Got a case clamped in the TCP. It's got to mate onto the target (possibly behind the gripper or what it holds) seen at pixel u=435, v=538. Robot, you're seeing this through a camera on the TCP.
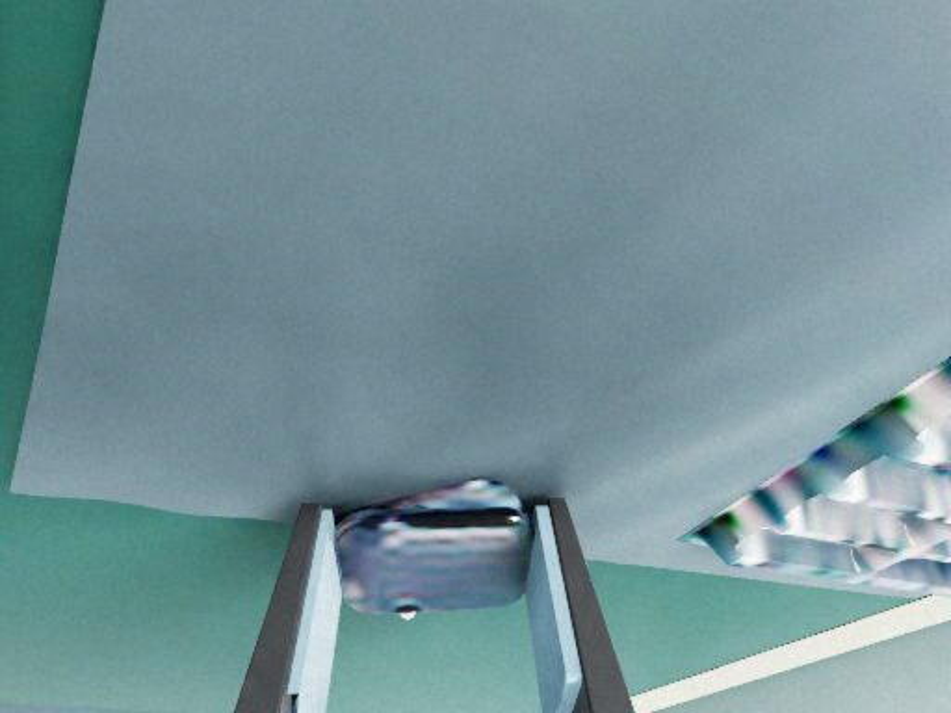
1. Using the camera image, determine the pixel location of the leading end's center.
(435, 554)
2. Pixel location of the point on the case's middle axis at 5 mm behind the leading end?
(435, 573)
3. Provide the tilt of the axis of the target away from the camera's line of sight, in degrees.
65 degrees
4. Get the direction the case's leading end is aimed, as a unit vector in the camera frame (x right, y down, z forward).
[-0.07, -0.59, 0.81]
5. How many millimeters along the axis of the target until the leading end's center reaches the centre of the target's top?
4.1 mm
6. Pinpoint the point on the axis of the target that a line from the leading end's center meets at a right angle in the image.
(435, 554)
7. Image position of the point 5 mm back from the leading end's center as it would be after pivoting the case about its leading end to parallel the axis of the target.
(436, 575)
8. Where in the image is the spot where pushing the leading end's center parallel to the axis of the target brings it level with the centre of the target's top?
(435, 538)
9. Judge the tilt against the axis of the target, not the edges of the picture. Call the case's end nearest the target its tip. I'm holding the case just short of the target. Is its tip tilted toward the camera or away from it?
Away from the camera.
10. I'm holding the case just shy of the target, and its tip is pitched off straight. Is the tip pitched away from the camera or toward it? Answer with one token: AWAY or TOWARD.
AWAY
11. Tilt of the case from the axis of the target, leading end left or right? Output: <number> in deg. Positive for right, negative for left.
1
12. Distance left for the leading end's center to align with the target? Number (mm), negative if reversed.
0.0
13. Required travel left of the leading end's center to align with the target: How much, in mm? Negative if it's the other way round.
0.0
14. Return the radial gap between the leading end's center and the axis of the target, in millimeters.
0.2 mm
